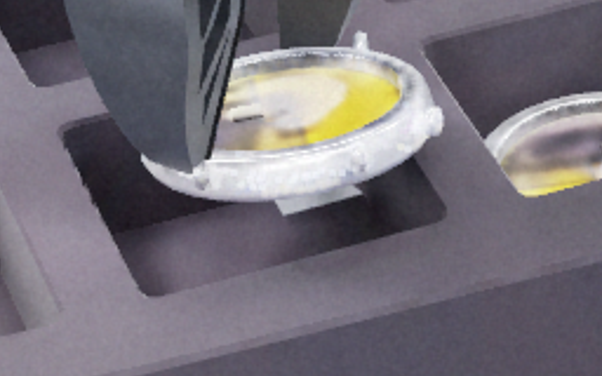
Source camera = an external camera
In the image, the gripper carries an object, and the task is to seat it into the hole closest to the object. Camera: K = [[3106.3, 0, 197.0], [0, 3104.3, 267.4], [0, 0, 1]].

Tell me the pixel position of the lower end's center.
(289, 143)
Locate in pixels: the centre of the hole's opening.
(250, 174)
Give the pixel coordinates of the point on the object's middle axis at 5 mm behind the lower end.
(286, 119)
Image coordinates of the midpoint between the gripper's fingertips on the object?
(271, 122)
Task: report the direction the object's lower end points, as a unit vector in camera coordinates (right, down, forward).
[0.15, 0.89, 0.43]
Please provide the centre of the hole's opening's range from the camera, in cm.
59.9 cm
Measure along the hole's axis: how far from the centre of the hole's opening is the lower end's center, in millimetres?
8 mm
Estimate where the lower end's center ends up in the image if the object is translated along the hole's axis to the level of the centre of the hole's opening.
(292, 178)
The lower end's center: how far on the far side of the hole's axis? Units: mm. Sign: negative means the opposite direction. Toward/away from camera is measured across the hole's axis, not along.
-3
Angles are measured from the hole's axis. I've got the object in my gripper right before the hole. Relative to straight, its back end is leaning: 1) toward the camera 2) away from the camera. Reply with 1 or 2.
2
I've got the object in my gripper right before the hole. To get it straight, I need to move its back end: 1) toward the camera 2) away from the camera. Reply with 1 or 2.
1
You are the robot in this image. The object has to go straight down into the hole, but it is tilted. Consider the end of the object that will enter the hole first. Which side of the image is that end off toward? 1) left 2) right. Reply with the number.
2
